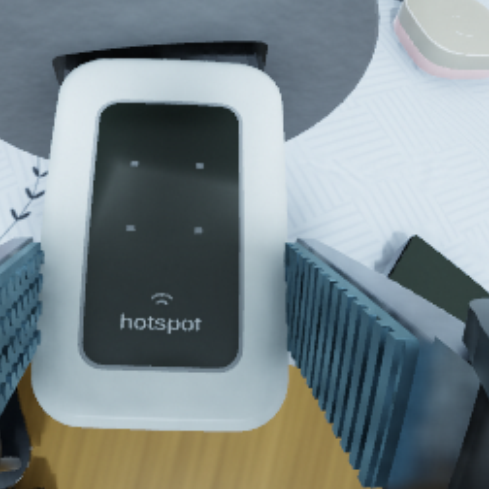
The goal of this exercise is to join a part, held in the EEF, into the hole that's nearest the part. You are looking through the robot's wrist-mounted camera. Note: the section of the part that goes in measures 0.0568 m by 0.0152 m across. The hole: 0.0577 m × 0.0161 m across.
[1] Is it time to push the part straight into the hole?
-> No. Swing the part's back end 6° right and 6° to the near side, pivoting on its leading end. Twist it 3° counterclockwise, as seen from its back end. Move the part 3 mm left. Then guide it straight in.
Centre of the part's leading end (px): (171, 71)
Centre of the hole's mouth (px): (160, 64)
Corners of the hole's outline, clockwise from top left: (49, 56), (269, 41), (262, 79), (61, 93)
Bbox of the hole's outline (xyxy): [49, 41, 269, 93]
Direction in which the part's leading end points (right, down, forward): [0.03, -0.99, 0.10]
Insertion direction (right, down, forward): [-0.08, -0.98, 0.20]
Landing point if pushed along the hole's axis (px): (171, 64)
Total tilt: 8°
